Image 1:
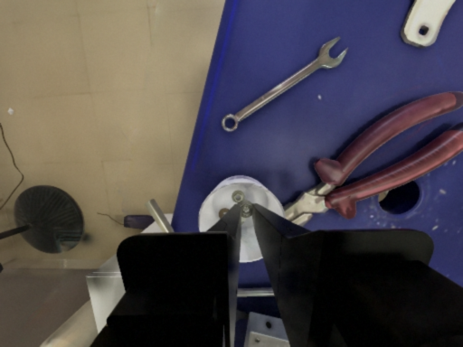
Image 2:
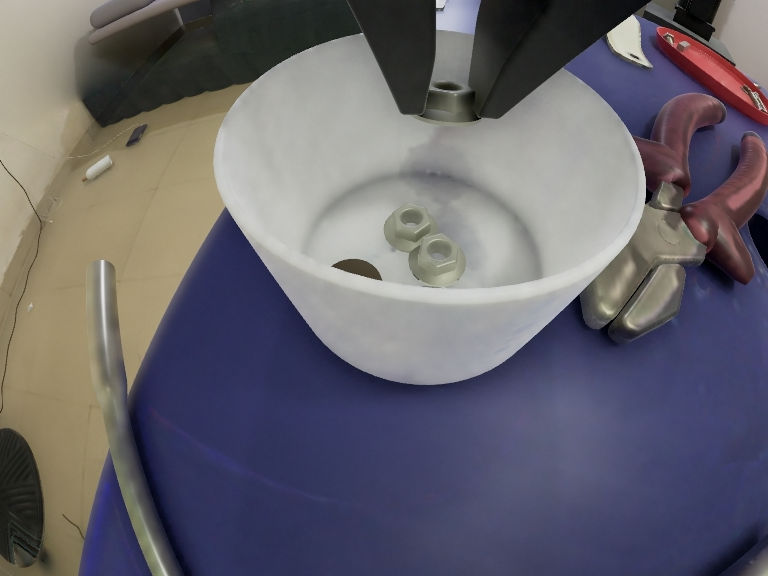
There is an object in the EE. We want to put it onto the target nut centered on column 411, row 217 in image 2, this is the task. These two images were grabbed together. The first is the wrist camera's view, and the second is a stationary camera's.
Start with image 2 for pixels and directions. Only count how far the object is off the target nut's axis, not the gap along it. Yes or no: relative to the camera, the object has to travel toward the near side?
Yes
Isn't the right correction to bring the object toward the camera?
Yes
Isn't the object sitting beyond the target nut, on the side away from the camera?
Yes
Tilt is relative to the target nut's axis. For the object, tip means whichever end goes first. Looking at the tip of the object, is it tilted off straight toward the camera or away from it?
Toward
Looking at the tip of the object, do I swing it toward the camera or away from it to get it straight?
Away
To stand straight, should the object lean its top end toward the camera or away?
toward
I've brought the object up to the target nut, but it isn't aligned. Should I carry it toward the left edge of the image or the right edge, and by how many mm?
The left edge, 5.6 mm
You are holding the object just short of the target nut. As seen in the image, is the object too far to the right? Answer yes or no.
Yes
